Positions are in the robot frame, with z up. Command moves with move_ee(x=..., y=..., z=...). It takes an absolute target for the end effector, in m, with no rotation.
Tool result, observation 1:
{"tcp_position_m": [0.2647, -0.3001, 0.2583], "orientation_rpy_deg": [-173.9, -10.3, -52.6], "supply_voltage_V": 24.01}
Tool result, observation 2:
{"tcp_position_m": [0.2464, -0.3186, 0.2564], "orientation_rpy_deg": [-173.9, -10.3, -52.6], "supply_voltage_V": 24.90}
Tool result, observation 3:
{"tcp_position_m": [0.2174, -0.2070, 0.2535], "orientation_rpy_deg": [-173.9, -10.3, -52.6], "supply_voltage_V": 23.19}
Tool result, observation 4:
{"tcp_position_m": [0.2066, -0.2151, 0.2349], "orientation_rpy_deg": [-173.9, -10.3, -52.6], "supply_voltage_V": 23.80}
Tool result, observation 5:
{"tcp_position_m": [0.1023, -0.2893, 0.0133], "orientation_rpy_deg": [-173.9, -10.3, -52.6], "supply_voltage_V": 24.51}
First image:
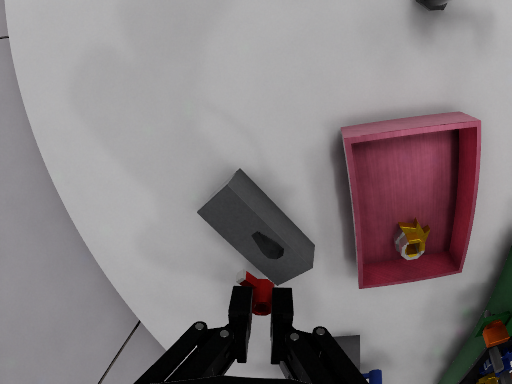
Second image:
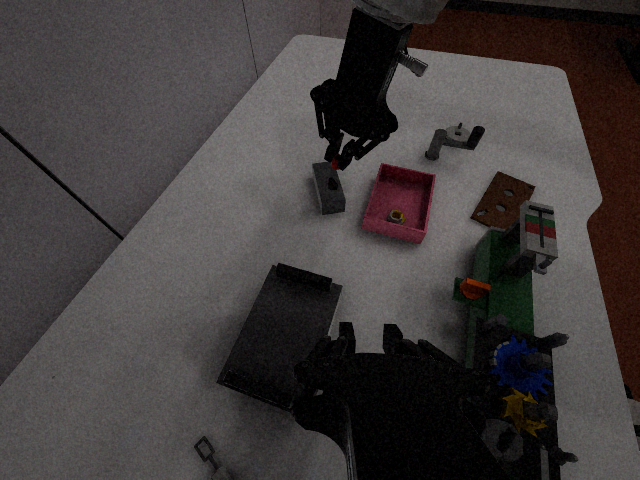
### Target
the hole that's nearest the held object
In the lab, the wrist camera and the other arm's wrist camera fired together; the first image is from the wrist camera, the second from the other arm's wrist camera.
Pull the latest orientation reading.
[-173.9, -10.3, -52.6]
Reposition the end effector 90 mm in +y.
move_ee(x=0.1023, y=-0.1993, z=0.0133)
